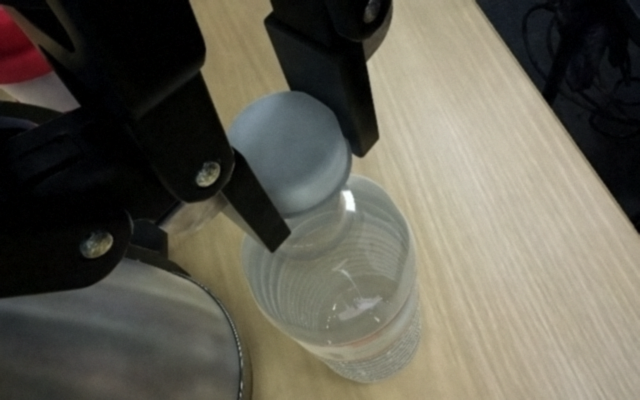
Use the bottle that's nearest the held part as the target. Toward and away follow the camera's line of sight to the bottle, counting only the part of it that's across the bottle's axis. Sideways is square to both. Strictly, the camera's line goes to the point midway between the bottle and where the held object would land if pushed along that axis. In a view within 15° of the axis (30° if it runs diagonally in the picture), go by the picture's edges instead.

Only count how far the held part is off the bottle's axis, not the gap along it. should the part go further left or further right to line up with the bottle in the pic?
further left
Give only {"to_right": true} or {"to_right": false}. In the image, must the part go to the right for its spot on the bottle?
{"to_right": false}
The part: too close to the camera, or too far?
Too close
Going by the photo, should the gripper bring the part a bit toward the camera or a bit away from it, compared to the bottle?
A bit away from the camera, 4 mm.
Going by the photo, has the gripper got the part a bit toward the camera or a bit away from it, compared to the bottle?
A bit toward the camera, 4 mm.
